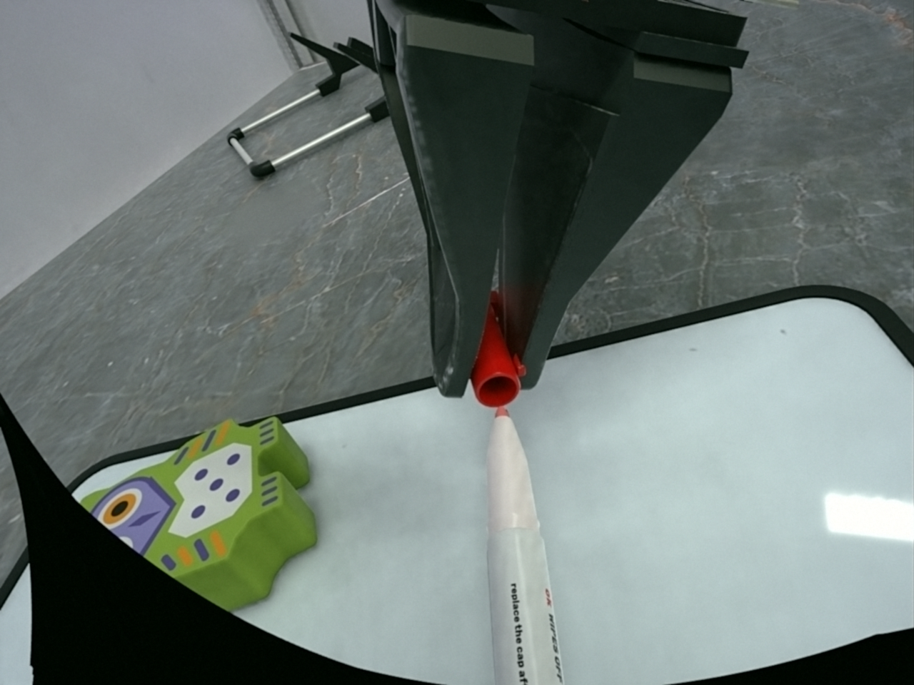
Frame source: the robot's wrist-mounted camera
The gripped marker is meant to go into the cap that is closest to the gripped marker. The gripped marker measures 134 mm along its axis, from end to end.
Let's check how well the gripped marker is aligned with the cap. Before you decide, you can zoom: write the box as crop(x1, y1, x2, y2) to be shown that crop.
crop(380, 290, 600, 510)
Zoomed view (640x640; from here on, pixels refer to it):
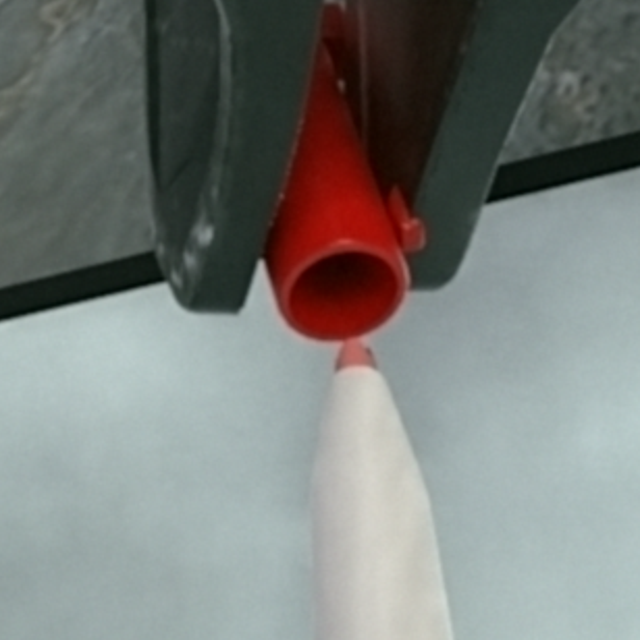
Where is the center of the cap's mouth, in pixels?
(343, 294)
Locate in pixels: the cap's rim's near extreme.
(330, 254)
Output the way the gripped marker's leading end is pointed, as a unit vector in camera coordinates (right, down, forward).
[-0.02, -0.64, 0.77]
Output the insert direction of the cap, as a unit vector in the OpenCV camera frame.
[-0.17, -0.59, 0.79]
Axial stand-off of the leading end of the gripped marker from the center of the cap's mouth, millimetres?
7.4 mm
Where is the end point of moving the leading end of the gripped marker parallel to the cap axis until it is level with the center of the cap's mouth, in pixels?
(331, 278)
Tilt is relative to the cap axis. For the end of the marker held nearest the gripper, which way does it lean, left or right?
left
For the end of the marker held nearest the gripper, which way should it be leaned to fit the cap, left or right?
right
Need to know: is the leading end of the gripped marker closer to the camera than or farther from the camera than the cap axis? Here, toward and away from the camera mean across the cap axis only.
closer
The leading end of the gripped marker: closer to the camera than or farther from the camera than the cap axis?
closer
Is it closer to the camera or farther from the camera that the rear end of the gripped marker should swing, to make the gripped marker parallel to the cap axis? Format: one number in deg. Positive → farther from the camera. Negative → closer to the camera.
-1
